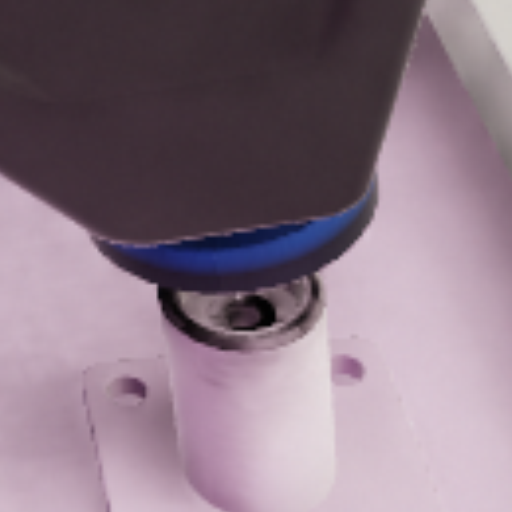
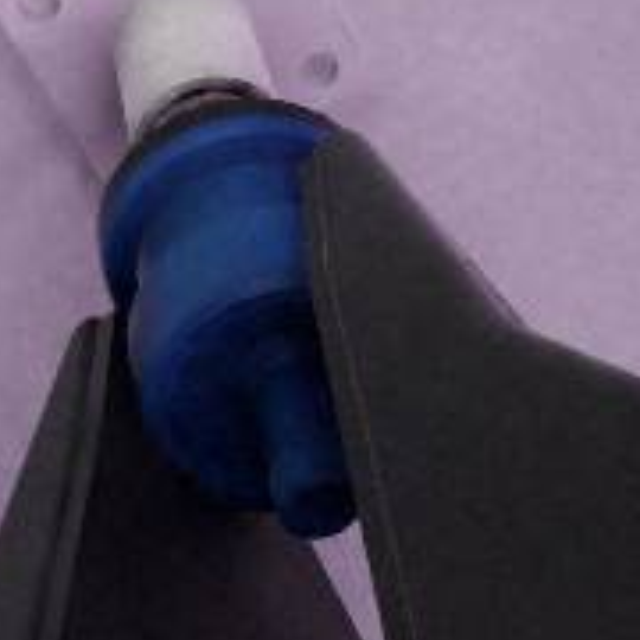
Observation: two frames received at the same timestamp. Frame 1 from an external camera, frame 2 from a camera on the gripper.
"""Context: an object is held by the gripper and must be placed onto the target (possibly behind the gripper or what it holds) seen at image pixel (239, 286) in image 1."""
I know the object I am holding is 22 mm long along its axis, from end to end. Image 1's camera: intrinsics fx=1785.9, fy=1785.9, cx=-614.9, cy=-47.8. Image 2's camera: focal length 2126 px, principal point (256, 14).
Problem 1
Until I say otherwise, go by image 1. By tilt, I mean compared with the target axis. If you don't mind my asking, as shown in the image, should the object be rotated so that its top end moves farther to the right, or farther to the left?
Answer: Its top end should move 5° farther to the right.
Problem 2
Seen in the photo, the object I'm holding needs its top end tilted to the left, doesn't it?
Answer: No
